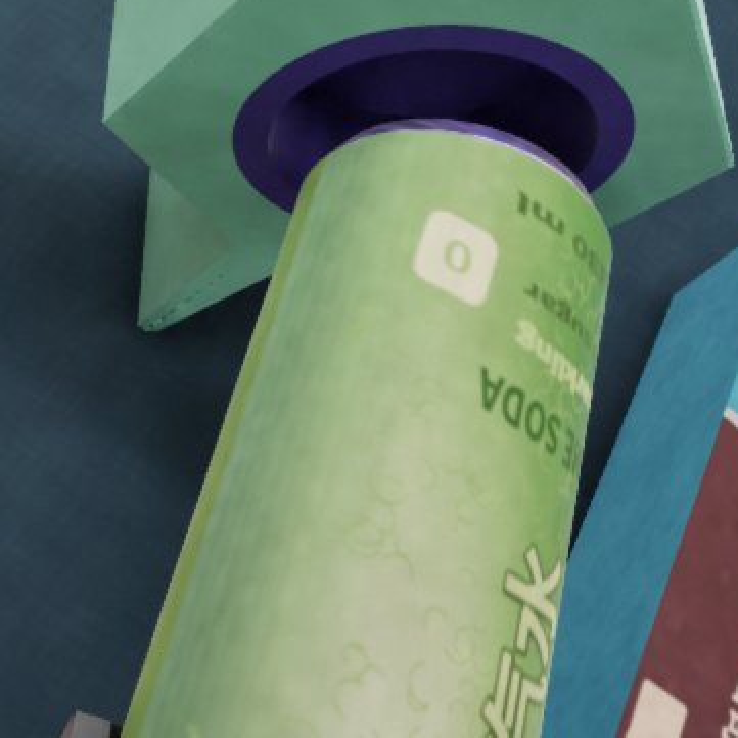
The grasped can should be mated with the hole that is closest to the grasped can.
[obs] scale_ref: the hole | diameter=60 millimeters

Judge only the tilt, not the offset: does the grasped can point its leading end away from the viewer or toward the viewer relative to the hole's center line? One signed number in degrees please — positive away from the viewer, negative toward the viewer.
6
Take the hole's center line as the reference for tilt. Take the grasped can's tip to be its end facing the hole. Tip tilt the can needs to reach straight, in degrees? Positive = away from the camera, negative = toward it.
-6°
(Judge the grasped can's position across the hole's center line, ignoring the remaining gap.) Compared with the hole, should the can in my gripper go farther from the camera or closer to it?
It should go closer to the camera.
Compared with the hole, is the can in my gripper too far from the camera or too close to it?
It's too far from the camera.
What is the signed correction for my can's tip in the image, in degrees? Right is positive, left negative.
-14°
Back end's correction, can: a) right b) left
a
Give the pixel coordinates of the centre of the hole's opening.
(433, 148)
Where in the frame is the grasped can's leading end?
(460, 203)
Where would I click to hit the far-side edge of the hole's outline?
(439, 225)
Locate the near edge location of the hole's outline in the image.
(426, 49)
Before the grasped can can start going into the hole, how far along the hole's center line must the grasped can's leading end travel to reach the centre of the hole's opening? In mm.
10.0 mm
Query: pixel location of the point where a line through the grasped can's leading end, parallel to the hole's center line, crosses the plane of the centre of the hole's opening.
(457, 156)
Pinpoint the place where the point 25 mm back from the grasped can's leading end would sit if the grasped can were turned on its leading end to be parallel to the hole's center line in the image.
(468, 330)
